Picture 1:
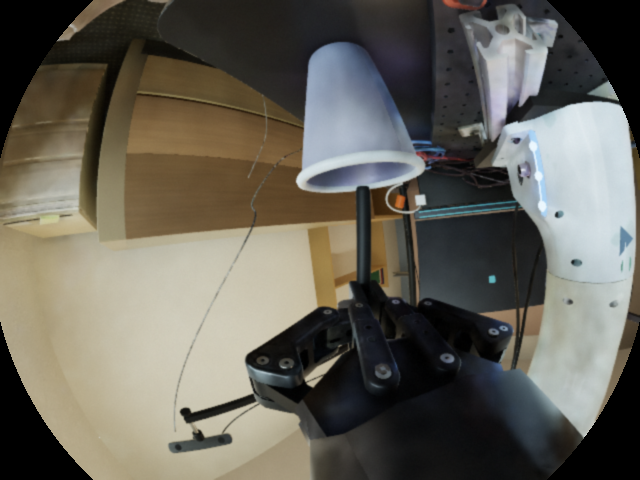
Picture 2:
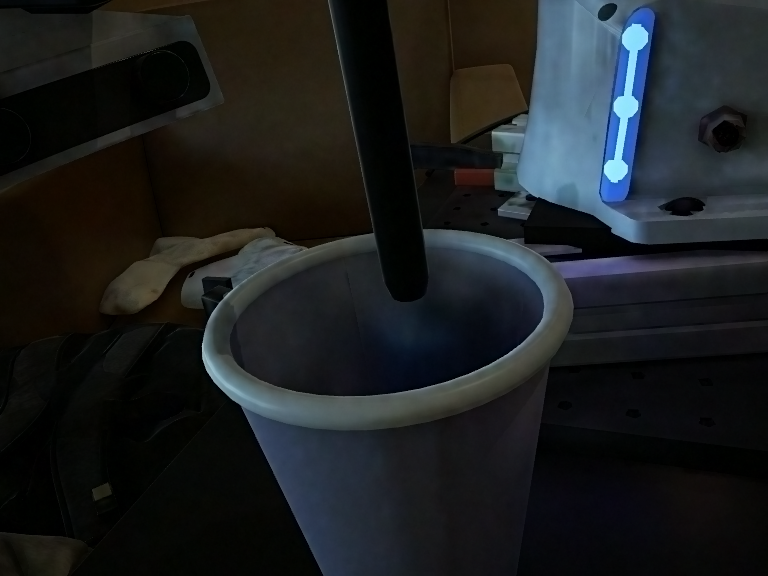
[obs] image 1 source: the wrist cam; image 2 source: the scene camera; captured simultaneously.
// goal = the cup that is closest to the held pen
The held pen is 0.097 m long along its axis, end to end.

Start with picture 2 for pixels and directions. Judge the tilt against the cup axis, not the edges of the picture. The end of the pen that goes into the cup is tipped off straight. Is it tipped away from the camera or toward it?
away
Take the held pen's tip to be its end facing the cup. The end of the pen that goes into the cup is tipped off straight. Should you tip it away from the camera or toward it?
toward
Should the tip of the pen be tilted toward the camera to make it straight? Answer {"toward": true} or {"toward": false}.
{"toward": true}
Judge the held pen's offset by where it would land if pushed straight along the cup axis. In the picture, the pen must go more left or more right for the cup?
More left
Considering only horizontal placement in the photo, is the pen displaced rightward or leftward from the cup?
It's displaced rightward.
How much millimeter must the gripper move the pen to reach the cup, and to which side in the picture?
6.3 mm to the left
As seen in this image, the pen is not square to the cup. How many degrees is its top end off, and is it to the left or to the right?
2 degrees, to the left
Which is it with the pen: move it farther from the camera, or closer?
Move it farther from the camera, 4.9 mm.
